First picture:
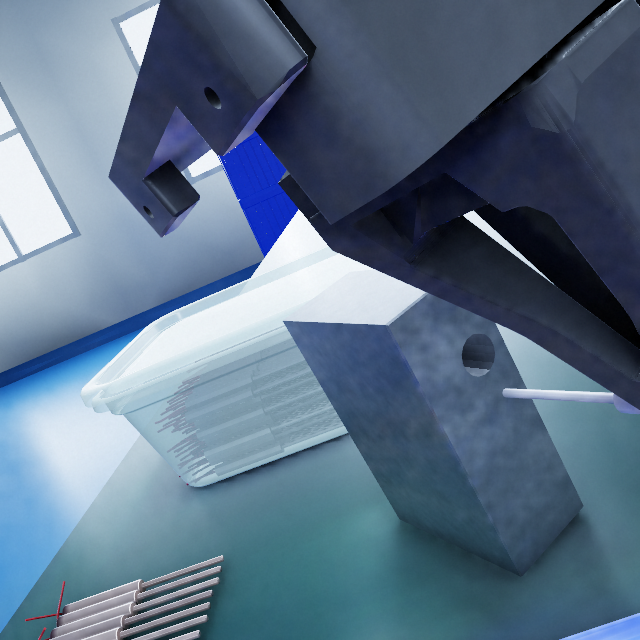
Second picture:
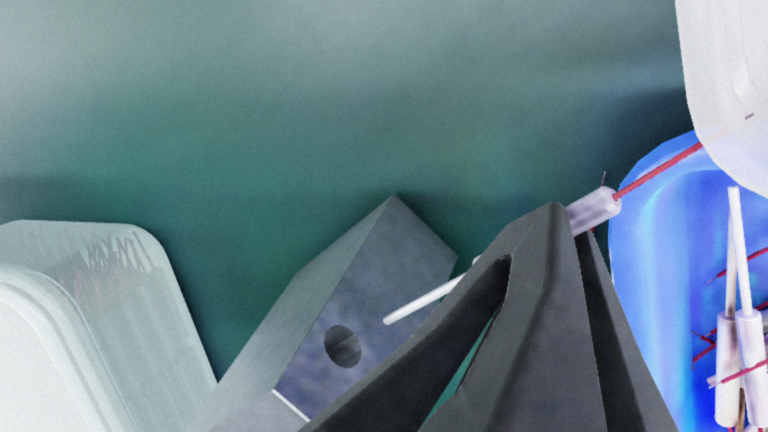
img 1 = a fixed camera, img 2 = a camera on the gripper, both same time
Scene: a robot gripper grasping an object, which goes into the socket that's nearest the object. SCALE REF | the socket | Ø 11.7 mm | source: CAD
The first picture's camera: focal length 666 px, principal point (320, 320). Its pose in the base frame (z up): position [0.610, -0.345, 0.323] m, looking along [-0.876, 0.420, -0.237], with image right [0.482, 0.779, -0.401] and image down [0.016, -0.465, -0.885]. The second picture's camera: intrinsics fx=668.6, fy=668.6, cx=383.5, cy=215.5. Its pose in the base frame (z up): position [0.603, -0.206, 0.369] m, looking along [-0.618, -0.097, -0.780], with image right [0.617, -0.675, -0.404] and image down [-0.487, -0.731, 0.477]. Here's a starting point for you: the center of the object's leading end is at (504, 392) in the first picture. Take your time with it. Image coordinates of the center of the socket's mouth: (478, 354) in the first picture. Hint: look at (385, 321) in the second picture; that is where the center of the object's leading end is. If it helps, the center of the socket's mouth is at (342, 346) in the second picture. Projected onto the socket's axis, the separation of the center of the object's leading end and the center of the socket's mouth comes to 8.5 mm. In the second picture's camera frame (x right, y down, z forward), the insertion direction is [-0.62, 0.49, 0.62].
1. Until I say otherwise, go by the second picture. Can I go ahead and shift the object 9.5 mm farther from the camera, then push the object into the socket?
Not yet. That move goes the wrong way. Tilt the object's tail end 2 degrees up in the image and 5 degrees farther from the camera, pivoting on its leading end. Shift the object 9.5 mm closer to the camera. Then guide it straight in.
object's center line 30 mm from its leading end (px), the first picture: (597, 398)
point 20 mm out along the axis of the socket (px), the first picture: (535, 359)
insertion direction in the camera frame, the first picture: [-0.48, -0.02, 0.88]
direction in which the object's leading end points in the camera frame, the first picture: [-0.43, 0.06, 0.90]
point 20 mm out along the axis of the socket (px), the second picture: (391, 315)
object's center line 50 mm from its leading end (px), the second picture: (525, 244)
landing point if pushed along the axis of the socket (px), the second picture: (366, 333)
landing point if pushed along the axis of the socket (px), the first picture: (482, 389)
